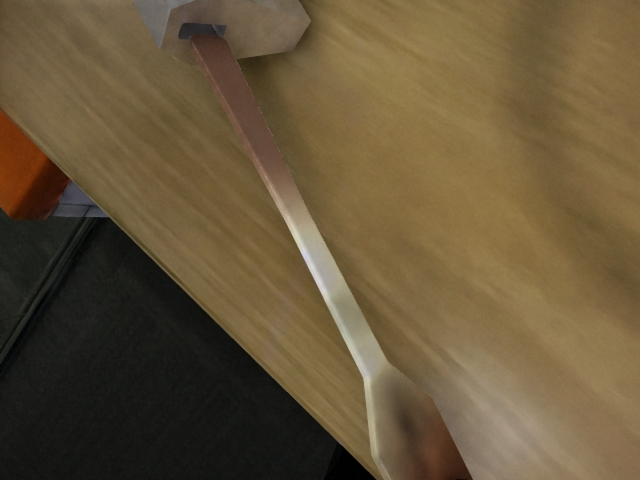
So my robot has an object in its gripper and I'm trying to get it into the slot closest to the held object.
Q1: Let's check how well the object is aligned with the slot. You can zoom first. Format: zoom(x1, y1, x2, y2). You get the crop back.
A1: zoom(150, 10, 300, 160)
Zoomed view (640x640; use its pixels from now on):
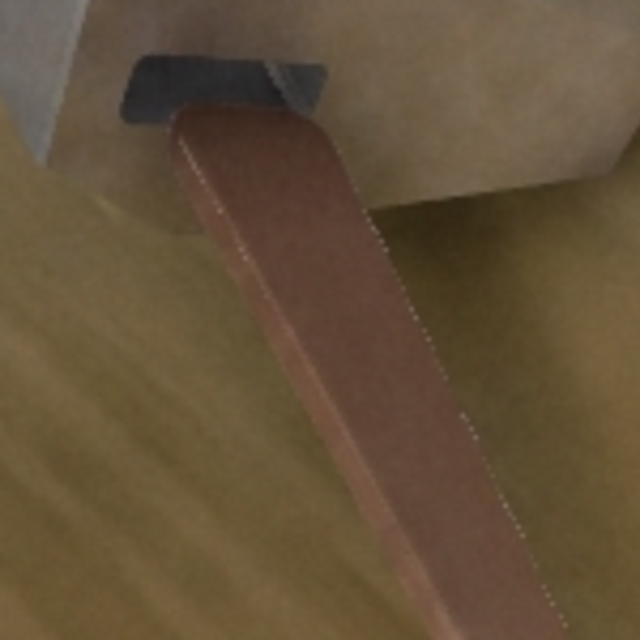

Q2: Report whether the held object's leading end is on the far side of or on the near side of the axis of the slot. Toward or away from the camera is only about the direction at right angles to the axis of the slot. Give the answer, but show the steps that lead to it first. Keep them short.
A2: Leading end at (235, 116), slot at (226, 94)
Gap along the axis ≈ 0.5 mm
Pushed straight in, it lands at (231, 110)
Its miss has a component of 16.3 px to the far side
Scale that way ≈ 10.92 px/mm
Offset = 16.3 / 10.92 = 1.5 mm
=> Far side

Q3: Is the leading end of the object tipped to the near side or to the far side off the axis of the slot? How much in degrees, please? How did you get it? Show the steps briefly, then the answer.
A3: If it were straight, the object would be seen about 52° from end-on
It's seen about 51° from end-on
Its back end leans 52 - 51 = 1° to the near side, so its leading end points to the far side
=> Far side, 1 degree

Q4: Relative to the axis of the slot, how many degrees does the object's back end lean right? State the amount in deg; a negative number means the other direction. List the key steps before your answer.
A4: Leading end at (235, 116)
30 mm back along its center line: (428, 492)
If it were straight, that would be at (447, 488)
The difference has a component of 18.5 px left
At about 15.29 px/mm, that's 18.5 / 15.29 = 1.2 mm
Its back end leans asin(1.2 / 30) = 2° that way, so its leading end points right
=> -2

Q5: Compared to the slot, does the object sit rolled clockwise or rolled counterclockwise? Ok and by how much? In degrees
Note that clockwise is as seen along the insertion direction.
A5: Counterclockwise, 1 degree
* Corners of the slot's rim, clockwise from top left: (136, 52), (332, 65), (305, 130), (115, 124)
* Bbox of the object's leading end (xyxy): [153, 92, 313, 137]
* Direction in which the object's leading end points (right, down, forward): [-0.46, -0.88, 0.12]
